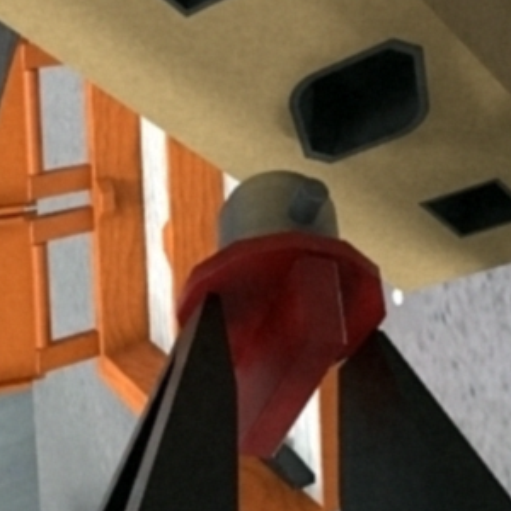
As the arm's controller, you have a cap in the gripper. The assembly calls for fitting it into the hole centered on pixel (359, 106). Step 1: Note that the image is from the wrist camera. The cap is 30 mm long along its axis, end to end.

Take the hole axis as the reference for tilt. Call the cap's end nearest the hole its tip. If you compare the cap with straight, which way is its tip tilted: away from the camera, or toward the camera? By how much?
Away from the camera, 14 degrees
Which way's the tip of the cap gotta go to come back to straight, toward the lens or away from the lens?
Toward
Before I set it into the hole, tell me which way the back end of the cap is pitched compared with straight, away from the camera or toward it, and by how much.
Toward the camera by 14°
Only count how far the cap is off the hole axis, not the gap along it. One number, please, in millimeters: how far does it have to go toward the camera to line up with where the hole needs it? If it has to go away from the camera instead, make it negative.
+6.8 mm
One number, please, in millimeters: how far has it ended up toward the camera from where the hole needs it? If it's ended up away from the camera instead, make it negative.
-6.8 mm
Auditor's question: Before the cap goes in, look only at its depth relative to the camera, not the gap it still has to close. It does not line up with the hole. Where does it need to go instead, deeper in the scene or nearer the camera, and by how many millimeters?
Nearer the camera, 6.8 mm
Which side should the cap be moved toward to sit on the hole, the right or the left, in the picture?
right
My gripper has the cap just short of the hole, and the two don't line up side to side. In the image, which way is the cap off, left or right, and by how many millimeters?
Left, 11.8 mm
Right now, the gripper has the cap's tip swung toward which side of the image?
Left
